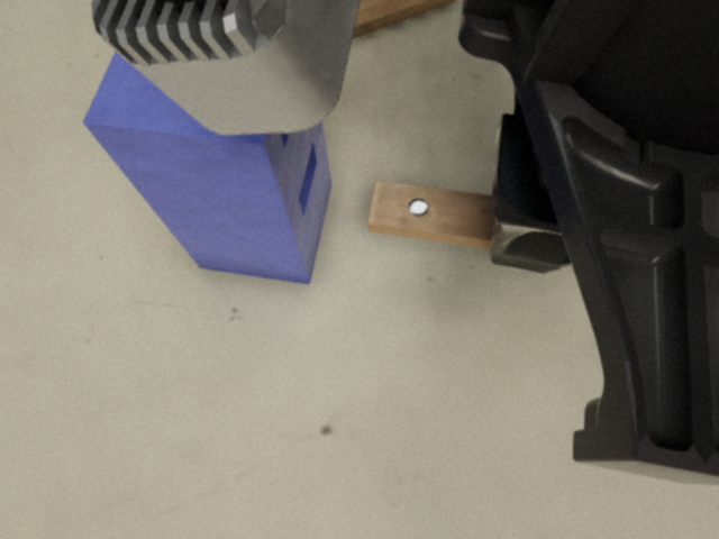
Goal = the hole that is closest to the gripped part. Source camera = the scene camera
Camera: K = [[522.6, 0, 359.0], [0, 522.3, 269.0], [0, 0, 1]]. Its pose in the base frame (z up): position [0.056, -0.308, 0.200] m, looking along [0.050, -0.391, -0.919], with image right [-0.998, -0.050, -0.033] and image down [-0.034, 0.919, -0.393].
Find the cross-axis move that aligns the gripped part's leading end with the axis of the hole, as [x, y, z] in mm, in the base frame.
[-0.3, -2.3, 8.2]
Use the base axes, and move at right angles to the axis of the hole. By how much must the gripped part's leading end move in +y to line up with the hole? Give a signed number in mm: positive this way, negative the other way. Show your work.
Move down in the image ≈ -6.1 mm, along [0.10, 0.85, -0.51]
Move away from the camera ≈ -5.9 mm, along [-0.06, -0.51, -0.86]
y: -6.1 × 0.85 + -5.9 × -0.51 = -2.2 mm
So: -2.2
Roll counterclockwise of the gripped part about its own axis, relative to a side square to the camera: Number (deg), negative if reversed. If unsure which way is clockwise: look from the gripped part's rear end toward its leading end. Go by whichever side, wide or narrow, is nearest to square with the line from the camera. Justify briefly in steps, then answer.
Across its leading end, its midline runs from [367, 227] to [375, 184]
Square to the camera, that would run from [367, 230] to [374, 180]
So it's rolled about 28° clockwise
So: -28
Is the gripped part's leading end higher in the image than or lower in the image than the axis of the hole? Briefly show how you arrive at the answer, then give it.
Leading end at [371, 205], hole at [308, 179]
Gap along the axis ≈ 22.7 mm
Pushed straight in, it lands at [309, 197]
Its miss has a component of 17.3 px down in the image
Scale that way ≈ 2.81 px/mm
Offset = 17.3 / 2.81 = 6.2 mm
So: Lower
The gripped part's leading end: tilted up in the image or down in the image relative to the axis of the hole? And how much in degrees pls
0°
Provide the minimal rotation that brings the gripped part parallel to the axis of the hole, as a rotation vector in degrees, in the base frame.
[0, 0, 0]
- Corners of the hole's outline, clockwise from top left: [313, 141], [317, 162], [303, 217], [298, 199]
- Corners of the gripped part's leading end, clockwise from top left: [375, 179], [375, 189], [367, 232], [366, 222]
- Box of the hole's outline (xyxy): [298, 141, 317, 217]
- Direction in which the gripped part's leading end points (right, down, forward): [-0.98, -0.15, 0.10]
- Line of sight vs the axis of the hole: 78°
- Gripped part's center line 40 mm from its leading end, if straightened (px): [482, 220]
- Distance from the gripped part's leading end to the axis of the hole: 8.5 mm
